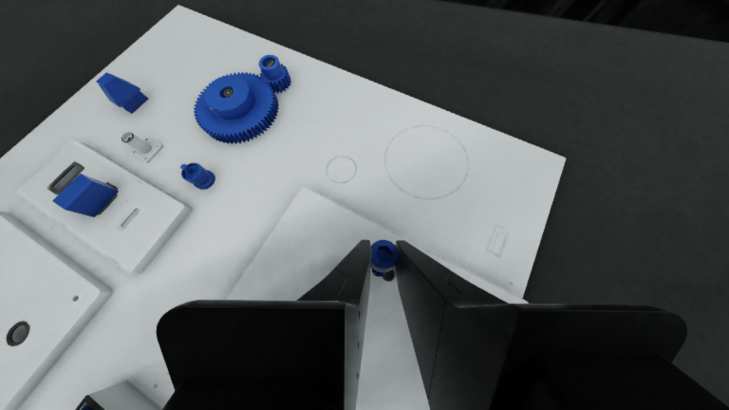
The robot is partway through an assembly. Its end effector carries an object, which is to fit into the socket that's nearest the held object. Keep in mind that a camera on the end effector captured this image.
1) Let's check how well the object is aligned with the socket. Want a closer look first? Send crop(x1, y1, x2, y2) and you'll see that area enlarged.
crop(340, 230, 440, 330)
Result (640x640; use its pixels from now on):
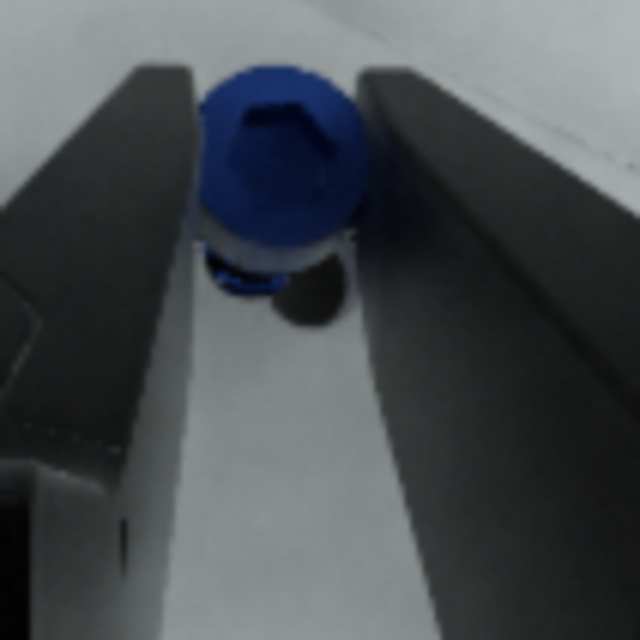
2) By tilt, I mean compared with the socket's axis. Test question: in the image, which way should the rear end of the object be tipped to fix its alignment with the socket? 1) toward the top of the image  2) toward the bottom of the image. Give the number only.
2
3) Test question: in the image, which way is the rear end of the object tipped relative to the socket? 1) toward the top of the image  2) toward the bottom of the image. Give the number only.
1
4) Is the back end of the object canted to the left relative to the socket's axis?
No
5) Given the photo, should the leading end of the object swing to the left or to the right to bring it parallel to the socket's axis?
Right
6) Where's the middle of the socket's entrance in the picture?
[311, 275]
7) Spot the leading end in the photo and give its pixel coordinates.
[249, 249]
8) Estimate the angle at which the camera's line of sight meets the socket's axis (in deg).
5.2
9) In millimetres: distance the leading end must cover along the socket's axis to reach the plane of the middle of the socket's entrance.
Can't tell exactly when looking along the axis: probably 5 to 21 mm. A look from the side would help.
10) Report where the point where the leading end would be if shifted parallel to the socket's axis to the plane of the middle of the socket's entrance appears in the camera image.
[246, 257]
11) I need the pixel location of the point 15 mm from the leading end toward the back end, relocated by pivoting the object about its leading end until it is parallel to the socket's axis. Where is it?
[254, 234]
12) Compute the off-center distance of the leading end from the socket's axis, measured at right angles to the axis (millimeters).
6.1
